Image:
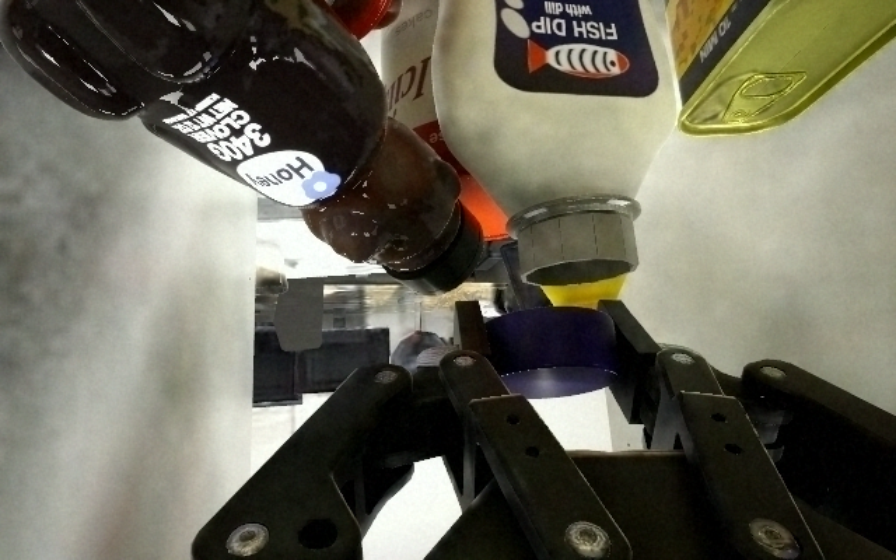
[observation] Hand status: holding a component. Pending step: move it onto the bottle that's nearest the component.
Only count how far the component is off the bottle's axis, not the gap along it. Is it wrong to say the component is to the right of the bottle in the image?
Yes

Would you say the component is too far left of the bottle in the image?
Yes

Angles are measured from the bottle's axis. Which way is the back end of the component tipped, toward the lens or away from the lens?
Toward the lens

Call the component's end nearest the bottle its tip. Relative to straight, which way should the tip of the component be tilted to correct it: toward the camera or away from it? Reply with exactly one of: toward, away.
toward

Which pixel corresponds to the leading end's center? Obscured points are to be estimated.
[543, 329]

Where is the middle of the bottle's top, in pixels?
[577, 273]

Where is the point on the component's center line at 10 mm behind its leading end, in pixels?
[546, 361]

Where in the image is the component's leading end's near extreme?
[537, 304]

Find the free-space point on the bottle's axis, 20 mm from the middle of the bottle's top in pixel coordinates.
[585, 339]

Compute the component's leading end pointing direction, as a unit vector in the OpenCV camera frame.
[-0.02, -0.91, 0.42]

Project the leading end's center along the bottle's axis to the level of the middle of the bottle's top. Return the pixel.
[538, 277]

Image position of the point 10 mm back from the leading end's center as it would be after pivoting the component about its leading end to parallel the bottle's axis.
[546, 362]
